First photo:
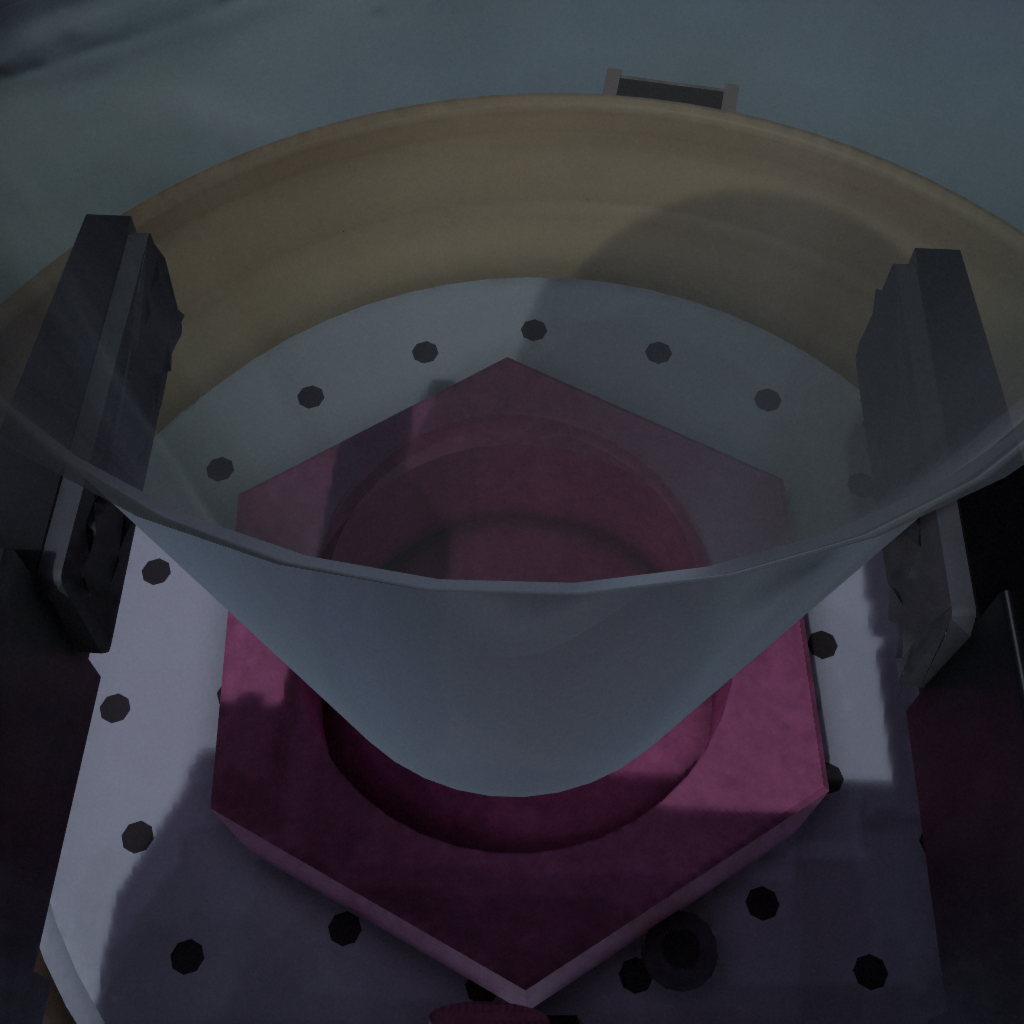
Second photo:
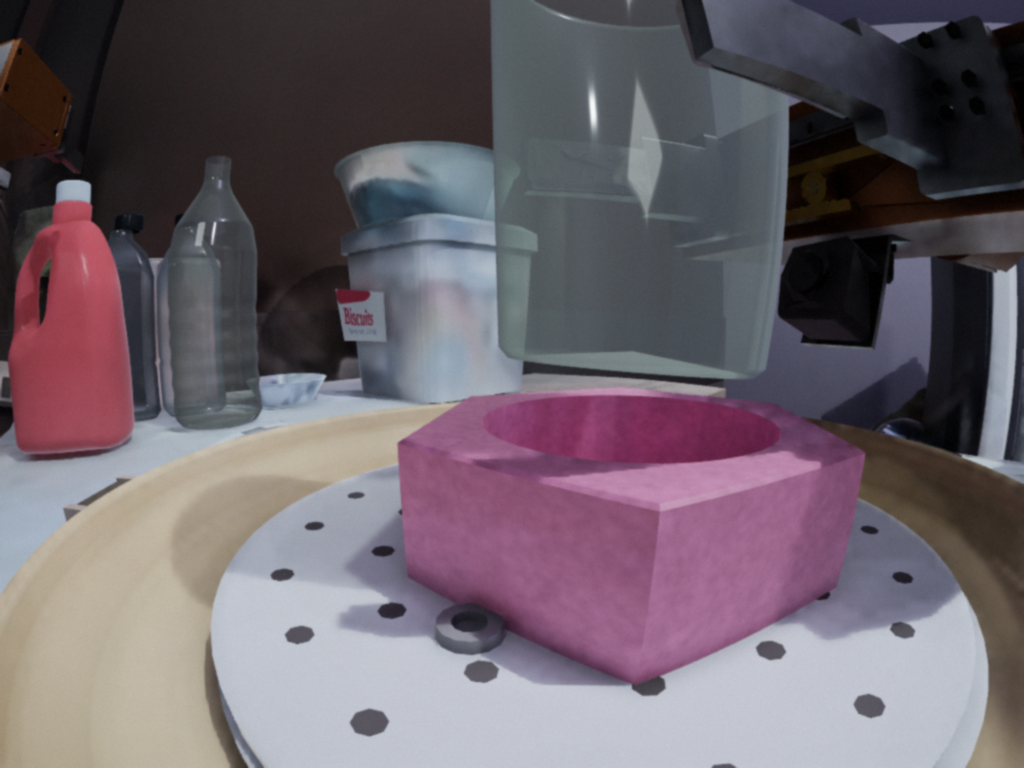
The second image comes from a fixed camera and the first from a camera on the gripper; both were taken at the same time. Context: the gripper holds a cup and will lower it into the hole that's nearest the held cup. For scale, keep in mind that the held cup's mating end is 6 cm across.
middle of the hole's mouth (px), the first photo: (515, 631)
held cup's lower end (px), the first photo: (513, 596)
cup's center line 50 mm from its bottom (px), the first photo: (515, 429)
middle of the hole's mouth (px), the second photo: (631, 419)
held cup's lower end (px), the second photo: (631, 366)
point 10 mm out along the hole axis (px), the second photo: (633, 372)
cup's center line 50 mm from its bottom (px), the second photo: (640, 140)
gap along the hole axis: 11.4 mm
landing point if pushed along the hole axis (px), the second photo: (629, 419)
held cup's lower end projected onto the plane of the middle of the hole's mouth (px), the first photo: (514, 627)
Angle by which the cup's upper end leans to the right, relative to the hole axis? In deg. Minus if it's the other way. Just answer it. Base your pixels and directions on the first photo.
1
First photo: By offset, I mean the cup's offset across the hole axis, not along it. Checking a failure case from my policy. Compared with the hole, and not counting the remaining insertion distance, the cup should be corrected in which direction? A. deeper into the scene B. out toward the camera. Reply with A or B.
B
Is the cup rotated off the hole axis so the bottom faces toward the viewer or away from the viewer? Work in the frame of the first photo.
away
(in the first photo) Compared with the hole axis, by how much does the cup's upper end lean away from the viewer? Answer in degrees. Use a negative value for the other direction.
-4
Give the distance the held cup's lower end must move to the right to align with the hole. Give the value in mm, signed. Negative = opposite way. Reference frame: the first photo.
0.1
